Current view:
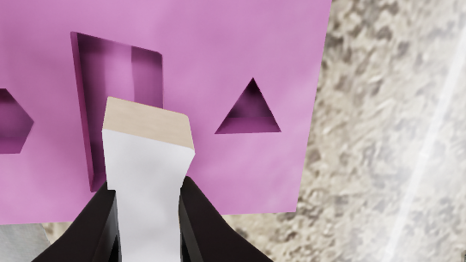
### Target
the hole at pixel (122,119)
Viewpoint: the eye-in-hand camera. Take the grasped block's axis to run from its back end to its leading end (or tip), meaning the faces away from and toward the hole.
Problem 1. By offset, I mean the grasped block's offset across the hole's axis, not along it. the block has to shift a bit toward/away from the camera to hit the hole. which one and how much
toward, 10.9 mm
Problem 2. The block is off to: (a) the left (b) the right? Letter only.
b
